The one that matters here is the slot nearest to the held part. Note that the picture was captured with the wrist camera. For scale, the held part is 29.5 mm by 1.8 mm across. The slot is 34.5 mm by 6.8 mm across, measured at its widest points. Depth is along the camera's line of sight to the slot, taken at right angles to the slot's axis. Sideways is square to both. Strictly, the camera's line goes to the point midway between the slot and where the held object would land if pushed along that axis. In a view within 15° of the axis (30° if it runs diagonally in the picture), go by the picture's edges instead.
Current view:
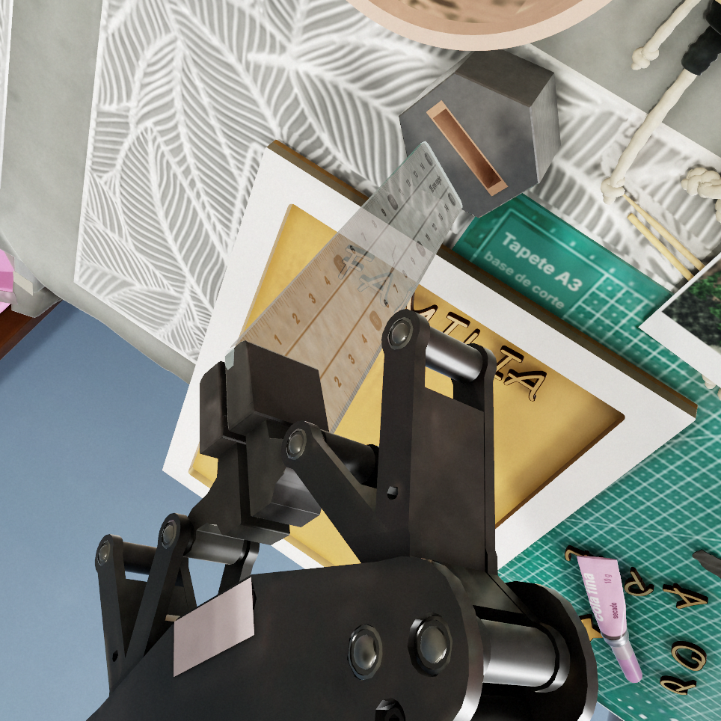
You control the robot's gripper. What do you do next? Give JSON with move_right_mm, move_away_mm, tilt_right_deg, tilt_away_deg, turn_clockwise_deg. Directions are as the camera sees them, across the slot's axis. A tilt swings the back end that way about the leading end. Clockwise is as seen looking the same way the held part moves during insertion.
{"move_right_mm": 1.6, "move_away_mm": -11.9, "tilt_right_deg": -1, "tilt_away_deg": 13, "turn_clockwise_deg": -7}
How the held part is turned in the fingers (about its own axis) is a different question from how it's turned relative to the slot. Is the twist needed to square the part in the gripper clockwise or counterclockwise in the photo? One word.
counterclockwise
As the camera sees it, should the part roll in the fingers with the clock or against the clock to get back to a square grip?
against the clock
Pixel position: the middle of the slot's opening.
[467, 149]
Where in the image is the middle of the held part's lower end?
[443, 173]
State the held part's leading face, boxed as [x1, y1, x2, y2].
[422, 140, 463, 206]
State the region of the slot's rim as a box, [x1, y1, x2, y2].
[432, 108, 501, 188]
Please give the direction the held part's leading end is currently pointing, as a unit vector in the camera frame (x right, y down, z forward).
[0.32, -0.43, 0.84]
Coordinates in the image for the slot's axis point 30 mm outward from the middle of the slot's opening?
[439, 185]
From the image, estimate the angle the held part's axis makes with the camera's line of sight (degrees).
20°
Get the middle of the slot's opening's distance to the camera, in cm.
28.6 cm
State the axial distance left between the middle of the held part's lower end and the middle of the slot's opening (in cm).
0.47 cm
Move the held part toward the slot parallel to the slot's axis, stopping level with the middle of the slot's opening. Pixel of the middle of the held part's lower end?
[447, 168]
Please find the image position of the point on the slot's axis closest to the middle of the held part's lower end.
[463, 154]
